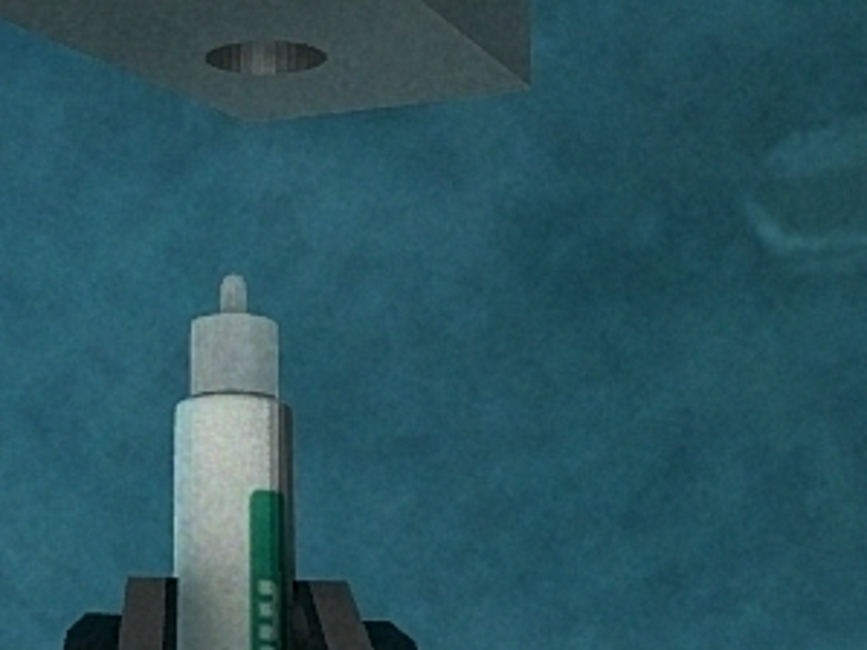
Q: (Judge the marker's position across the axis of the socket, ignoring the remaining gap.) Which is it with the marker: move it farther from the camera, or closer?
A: Move it closer to the camera, 8 mm.
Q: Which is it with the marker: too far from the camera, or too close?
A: Too far from the camera, 8 mm.
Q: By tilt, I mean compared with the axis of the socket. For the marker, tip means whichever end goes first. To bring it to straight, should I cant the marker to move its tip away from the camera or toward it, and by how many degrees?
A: Tip toward the camera, 12°
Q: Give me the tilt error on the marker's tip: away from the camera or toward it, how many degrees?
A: Away from the camera, 12°
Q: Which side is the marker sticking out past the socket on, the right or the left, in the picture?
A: left
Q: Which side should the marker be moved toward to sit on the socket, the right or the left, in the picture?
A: right
